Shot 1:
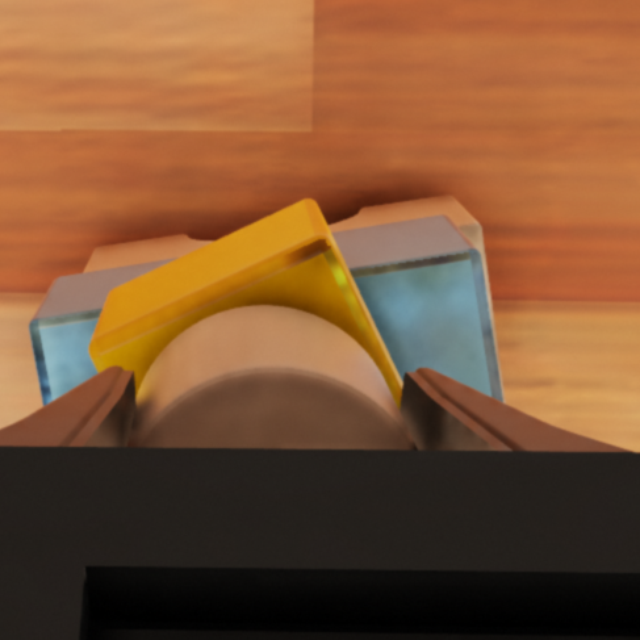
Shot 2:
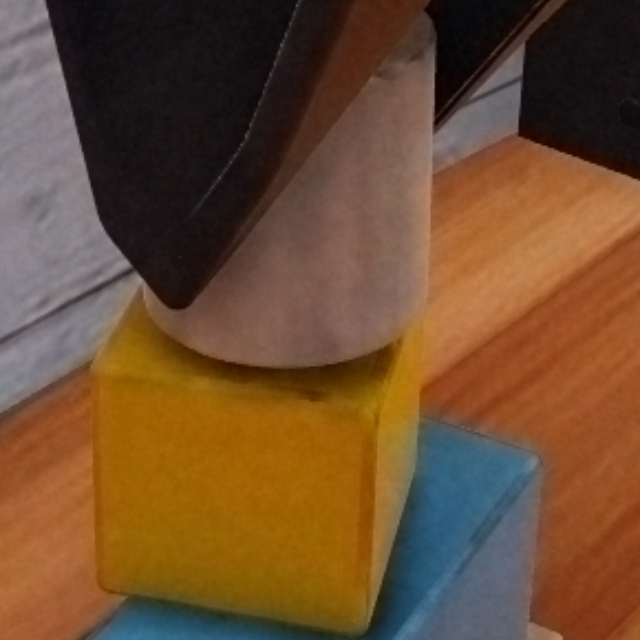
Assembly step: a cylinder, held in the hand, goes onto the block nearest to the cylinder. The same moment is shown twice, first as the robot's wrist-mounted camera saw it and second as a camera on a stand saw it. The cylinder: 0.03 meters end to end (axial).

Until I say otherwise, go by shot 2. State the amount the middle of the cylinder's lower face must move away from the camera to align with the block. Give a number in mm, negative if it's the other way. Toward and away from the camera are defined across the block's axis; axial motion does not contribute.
1.3
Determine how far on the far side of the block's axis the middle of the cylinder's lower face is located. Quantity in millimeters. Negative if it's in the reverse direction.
-1.3
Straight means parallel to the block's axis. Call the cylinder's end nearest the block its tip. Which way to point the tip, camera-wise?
Away from the camera.
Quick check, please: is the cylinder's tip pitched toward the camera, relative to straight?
Yes
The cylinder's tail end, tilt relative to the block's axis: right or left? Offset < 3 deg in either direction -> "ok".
ok
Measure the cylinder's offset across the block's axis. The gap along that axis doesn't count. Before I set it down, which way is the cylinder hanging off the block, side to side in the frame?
Right
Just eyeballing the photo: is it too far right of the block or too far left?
It's too far right.
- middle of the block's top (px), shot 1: (261, 408)
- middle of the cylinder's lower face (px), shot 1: (263, 434)
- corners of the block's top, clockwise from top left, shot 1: (82, 348), (327, 233), (440, 468), (197, 577)
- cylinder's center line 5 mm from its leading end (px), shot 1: (264, 447)
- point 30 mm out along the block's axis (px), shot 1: (268, 505)
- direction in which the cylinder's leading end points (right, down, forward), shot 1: [0.04, -0.07, 1.00]
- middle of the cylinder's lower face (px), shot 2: (285, 295)
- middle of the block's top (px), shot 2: (266, 306)
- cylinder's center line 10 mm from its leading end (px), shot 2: (284, 209)
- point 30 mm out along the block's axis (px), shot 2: (271, 42)
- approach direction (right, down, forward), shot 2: [-0.02, 0.90, 0.44]
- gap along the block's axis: 2.1 mm
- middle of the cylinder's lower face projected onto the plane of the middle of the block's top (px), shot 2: (285, 313)
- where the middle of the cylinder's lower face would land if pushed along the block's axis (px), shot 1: (263, 428)
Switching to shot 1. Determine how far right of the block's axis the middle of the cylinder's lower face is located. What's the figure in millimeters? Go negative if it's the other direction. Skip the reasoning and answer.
0.0
